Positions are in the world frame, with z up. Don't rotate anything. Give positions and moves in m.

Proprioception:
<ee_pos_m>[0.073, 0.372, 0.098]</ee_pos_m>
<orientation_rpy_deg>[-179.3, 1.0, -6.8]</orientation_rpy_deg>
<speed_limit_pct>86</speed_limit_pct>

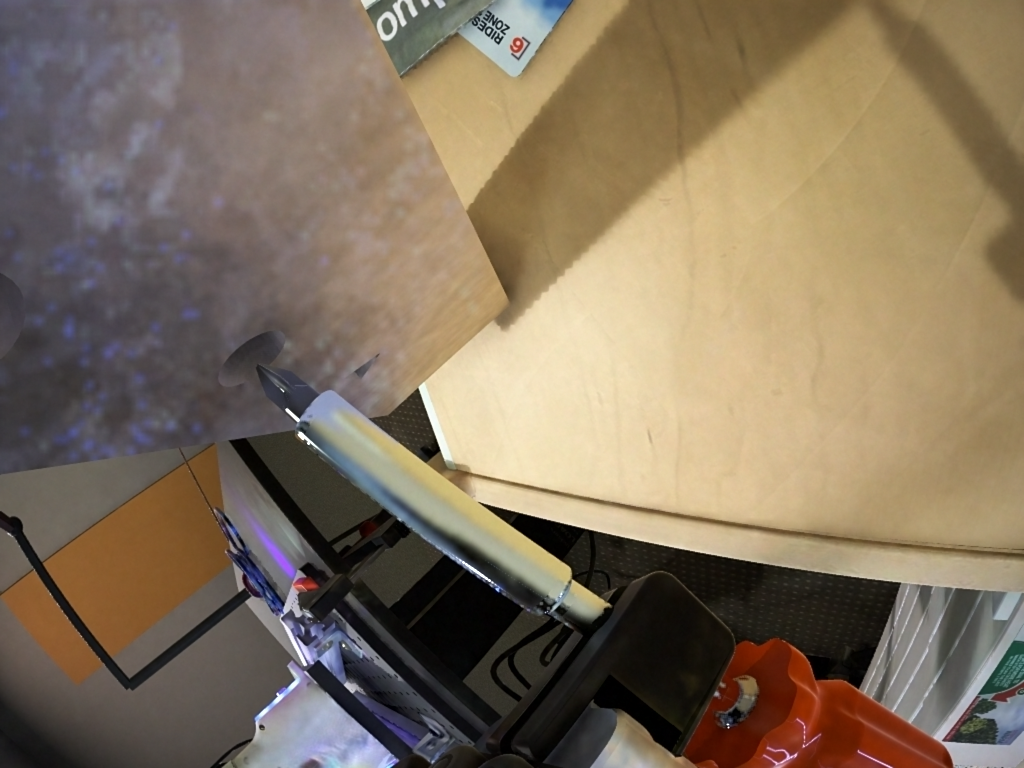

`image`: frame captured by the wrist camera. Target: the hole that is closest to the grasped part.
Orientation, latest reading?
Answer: [-179.3, 1.0, -6.8]
